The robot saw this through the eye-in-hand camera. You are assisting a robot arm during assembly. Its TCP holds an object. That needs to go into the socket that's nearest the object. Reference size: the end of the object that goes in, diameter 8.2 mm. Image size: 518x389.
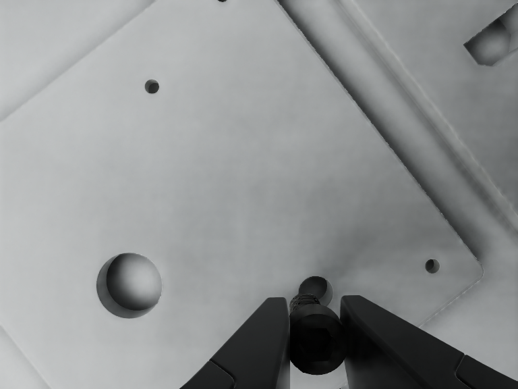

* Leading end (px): (304, 307)
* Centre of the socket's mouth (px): (315, 293)
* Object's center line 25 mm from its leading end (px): (315, 339)
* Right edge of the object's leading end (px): (320, 307)
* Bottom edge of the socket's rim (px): (315, 310)
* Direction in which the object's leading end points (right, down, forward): [0.00, -0.03, 1.00]

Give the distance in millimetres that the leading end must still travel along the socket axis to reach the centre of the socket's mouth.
Unclear when looking along the axis: probably 0 to 6 mm. A side view would settle it.
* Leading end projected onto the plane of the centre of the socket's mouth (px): (303, 305)
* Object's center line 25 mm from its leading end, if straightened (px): (316, 336)

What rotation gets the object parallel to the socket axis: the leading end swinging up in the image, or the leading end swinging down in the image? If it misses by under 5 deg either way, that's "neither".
neither

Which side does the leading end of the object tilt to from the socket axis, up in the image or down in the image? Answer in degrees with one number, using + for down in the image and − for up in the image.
-1.2

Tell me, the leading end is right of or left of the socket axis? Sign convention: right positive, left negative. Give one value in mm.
-3.2

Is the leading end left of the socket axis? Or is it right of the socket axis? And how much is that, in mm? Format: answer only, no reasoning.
Left, 3.2 mm

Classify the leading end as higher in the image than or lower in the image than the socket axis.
Lower

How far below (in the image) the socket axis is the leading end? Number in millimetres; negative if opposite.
3.2
